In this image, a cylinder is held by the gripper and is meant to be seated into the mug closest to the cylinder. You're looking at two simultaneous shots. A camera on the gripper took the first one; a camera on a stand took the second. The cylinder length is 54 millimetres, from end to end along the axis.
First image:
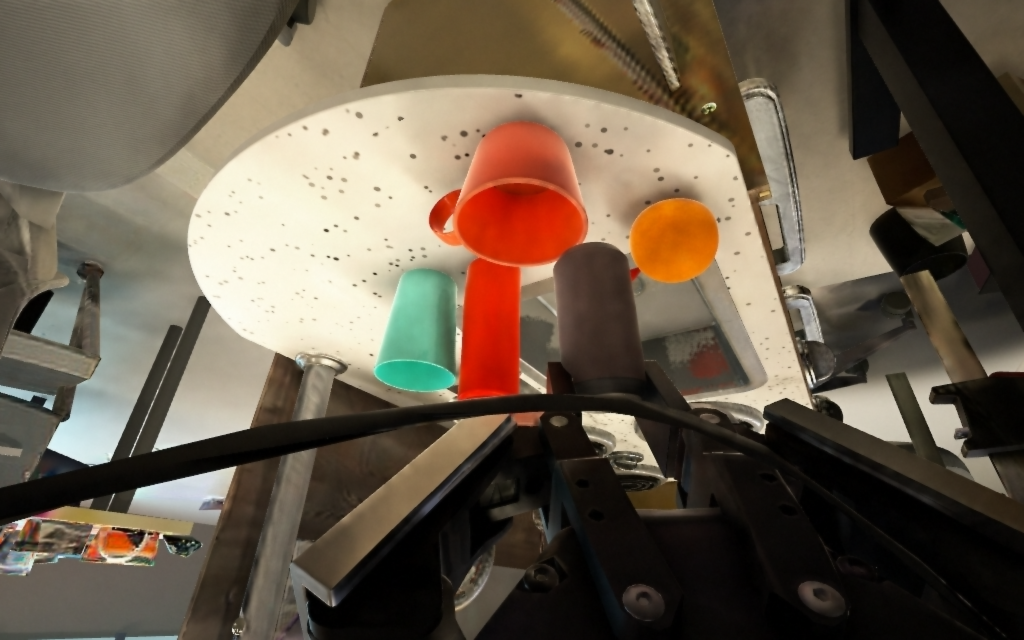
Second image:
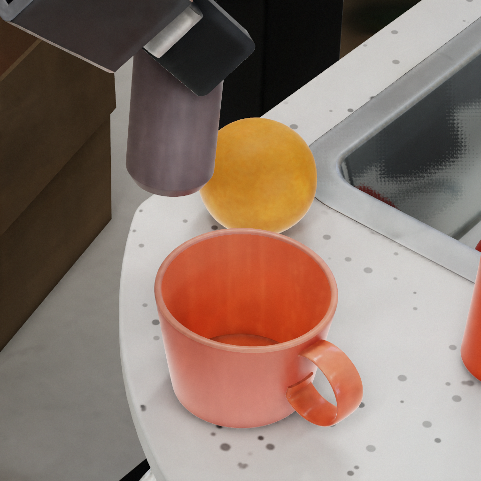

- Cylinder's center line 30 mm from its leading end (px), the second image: (176, 93)
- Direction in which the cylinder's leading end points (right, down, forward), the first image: [-0.04, -0.91, 0.41]
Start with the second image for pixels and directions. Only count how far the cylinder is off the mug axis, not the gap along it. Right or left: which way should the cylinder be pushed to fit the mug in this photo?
It should be pushed to the right.
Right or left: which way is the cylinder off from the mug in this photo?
It's off to the left.
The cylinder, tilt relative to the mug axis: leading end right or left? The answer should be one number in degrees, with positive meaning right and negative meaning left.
-4
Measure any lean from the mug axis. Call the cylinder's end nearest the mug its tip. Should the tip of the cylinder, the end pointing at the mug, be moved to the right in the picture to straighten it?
Yes
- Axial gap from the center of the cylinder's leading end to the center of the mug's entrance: 28 mm
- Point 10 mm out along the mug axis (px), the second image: (247, 263)
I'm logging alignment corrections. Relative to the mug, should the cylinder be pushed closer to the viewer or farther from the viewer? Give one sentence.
It should be pushed closer to the viewer.
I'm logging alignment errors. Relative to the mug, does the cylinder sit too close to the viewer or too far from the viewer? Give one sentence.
It sits too far from the viewer.
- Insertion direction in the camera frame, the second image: [-0.03, 0.76, 0.65]
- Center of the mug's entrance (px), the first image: (520, 228)
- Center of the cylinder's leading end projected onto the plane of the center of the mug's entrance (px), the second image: (168, 245)
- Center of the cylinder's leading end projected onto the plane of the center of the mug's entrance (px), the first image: (586, 201)
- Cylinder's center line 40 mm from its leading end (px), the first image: (601, 361)
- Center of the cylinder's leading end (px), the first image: (589, 258)
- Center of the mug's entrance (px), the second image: (246, 287)
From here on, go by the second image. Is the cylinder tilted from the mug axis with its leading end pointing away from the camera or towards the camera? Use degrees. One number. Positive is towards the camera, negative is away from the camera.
+6
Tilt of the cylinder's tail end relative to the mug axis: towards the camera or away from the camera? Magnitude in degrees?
Away, 6°
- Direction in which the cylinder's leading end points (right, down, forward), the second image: [-0.10, 0.82, 0.56]
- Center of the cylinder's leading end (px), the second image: (169, 176)
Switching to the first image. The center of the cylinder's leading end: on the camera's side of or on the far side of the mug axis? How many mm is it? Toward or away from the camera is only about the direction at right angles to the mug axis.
Camera's side, 16 mm
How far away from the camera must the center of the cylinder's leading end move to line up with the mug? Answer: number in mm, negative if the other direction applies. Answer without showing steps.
+16
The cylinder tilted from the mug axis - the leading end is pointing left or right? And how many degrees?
Left, 4°
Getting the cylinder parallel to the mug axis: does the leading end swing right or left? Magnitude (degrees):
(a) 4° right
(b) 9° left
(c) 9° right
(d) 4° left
a
